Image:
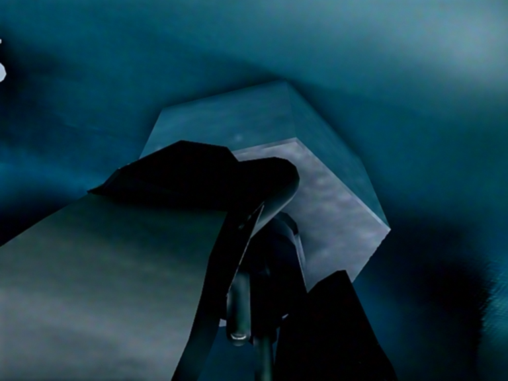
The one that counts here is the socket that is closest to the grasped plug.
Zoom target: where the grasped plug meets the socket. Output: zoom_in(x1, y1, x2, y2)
zoom_in(70, 71, 380, 381)
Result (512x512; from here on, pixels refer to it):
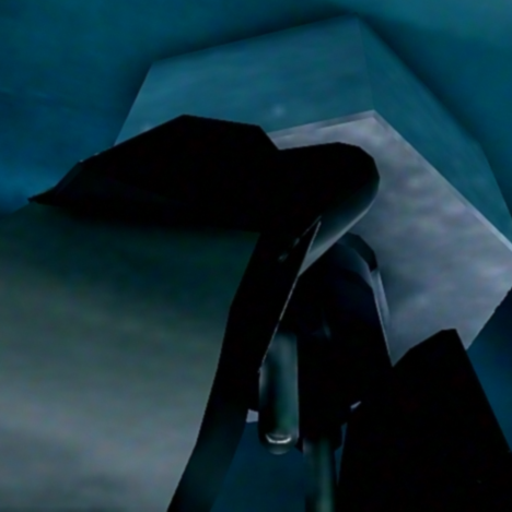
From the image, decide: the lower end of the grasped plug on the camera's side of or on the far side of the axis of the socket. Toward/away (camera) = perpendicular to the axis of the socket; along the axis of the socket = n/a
camera's side
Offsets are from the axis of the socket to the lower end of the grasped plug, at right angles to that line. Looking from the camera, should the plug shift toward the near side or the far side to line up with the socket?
Far side
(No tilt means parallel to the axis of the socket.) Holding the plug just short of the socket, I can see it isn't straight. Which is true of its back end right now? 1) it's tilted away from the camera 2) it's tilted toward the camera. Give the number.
2
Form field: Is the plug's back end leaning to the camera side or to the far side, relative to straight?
The back end leans 7° to the camera side.
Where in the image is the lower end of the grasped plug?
(297, 315)
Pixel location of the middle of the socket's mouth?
(296, 304)
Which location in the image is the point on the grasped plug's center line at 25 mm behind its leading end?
(302, 477)
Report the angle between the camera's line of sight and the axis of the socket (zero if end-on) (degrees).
49°
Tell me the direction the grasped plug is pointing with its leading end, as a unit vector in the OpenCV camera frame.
[-0.03, -0.53, 0.85]
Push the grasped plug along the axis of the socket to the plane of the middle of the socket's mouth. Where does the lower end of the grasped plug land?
(298, 283)
